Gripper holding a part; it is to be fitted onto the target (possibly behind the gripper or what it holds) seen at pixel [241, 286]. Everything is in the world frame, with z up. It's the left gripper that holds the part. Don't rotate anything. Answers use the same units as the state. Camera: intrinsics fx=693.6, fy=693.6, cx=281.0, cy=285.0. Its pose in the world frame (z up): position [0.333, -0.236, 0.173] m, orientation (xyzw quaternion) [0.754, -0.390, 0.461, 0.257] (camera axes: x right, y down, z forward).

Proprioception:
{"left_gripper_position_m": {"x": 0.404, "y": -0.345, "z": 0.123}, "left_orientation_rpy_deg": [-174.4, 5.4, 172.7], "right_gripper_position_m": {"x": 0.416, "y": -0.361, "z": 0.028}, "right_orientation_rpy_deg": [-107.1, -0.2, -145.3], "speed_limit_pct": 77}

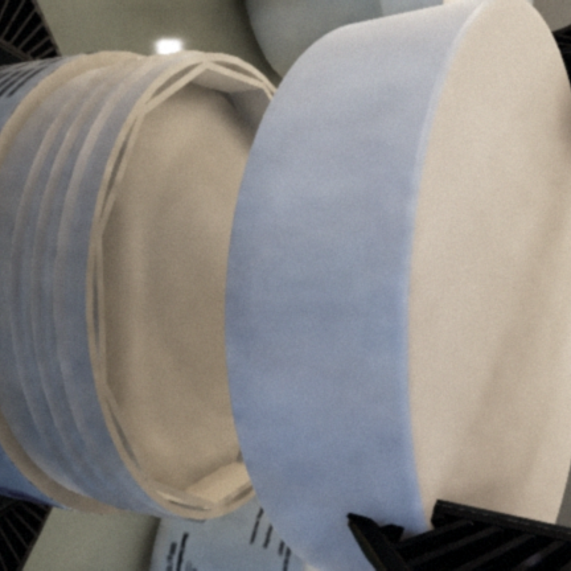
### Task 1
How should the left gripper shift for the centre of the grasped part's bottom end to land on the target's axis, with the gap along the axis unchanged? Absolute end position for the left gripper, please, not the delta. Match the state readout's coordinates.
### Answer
{"x": 0.404, "y": -0.343, "z": 0.123}
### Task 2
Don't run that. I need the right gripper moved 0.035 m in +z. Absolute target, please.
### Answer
{"x": 0.416, "y": -0.361, "z": 0.063}
